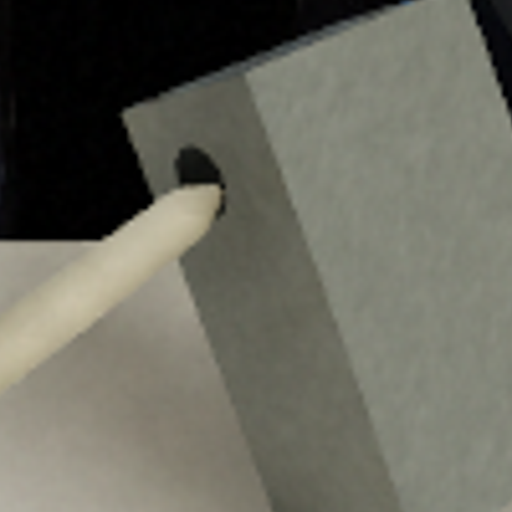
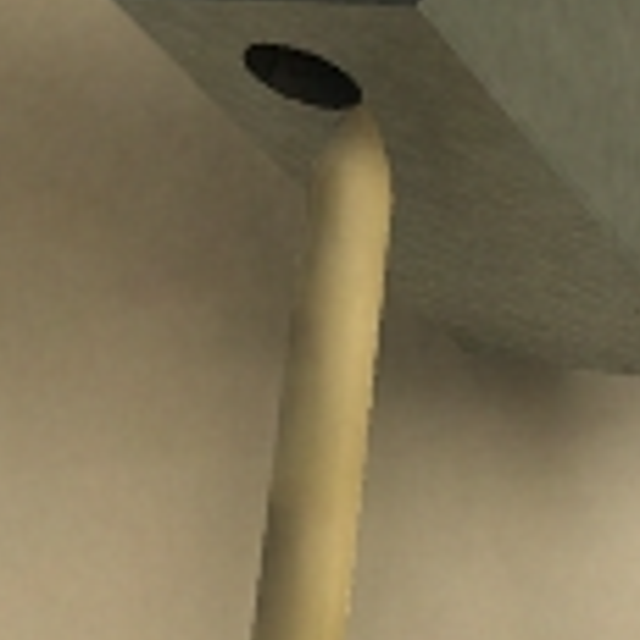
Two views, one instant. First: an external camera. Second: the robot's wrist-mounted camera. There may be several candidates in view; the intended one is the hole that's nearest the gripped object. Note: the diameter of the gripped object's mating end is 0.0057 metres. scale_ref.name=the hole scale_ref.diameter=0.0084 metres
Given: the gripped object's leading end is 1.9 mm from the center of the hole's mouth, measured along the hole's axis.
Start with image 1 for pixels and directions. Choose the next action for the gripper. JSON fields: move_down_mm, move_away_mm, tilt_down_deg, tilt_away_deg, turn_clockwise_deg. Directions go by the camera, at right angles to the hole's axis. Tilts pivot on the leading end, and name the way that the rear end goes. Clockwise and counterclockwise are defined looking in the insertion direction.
{"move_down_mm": -1.6, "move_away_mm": 4.6, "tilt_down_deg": -9, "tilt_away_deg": 11, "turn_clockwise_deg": 0}

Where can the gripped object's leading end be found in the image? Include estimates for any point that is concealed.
[214, 193]

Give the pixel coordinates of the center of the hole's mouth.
[200, 182]

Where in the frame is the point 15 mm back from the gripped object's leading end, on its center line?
[123, 261]

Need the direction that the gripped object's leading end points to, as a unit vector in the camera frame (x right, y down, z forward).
[0.64, -0.42, 0.65]

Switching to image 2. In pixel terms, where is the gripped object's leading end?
[358, 113]

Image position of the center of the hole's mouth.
[302, 77]

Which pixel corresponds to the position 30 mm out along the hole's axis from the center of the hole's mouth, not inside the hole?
[137, 482]

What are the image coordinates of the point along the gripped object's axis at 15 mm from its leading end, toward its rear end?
[333, 327]

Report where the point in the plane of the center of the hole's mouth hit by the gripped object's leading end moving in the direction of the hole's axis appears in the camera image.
[367, 88]

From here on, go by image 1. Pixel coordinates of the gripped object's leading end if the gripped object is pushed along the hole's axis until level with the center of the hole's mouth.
[228, 186]
